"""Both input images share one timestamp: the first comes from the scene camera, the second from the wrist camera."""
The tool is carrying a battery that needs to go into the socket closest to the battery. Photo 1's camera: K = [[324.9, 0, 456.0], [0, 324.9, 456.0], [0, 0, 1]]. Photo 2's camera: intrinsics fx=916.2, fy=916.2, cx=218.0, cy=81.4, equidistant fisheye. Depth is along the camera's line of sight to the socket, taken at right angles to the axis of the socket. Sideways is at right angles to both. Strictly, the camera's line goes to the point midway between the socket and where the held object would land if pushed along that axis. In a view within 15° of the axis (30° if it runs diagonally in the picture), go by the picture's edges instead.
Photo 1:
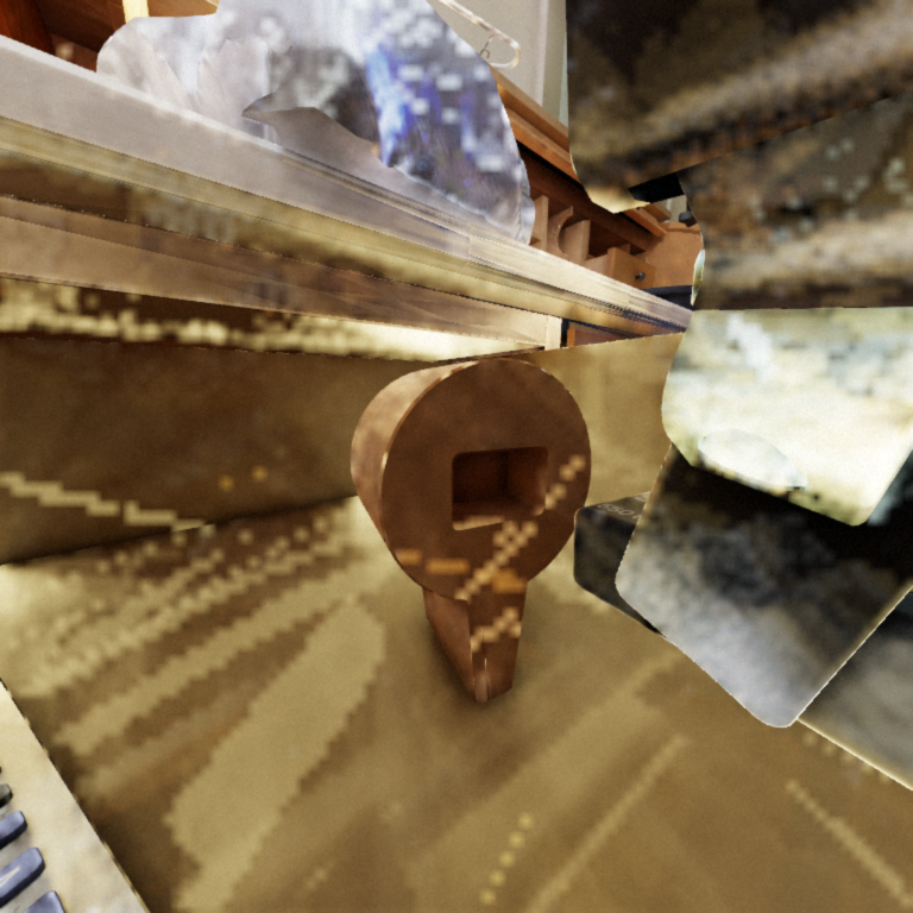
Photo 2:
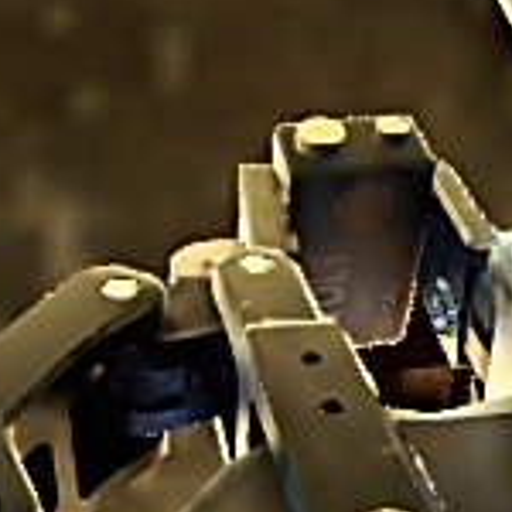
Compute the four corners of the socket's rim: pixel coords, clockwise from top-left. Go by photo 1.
(452, 453), (548, 445), (544, 513), (451, 531)

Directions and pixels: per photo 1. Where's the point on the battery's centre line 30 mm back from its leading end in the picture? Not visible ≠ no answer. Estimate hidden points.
(797, 605)

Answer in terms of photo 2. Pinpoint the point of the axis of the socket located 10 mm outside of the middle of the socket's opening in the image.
(416, 370)

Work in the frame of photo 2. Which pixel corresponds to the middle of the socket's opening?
(408, 402)

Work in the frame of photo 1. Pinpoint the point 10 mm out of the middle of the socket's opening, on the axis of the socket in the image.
(528, 498)

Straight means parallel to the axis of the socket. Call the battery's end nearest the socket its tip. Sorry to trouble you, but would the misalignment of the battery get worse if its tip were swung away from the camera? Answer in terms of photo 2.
Yes

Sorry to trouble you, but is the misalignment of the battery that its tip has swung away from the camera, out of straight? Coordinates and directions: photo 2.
Yes

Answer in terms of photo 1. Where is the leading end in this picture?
(612, 533)

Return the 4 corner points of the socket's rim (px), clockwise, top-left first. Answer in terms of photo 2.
(336, 378), (454, 364), (482, 425), (357, 443)

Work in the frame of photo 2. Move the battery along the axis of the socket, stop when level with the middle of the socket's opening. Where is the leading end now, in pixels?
(323, 384)

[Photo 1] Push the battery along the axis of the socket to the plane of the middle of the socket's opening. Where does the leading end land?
(553, 507)

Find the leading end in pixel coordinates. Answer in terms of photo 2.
(333, 322)

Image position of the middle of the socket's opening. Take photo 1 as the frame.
(502, 486)

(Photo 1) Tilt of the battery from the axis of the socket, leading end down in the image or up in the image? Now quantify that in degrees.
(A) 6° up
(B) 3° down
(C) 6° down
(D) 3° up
B

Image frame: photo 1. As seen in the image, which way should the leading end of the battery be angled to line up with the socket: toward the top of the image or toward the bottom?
top
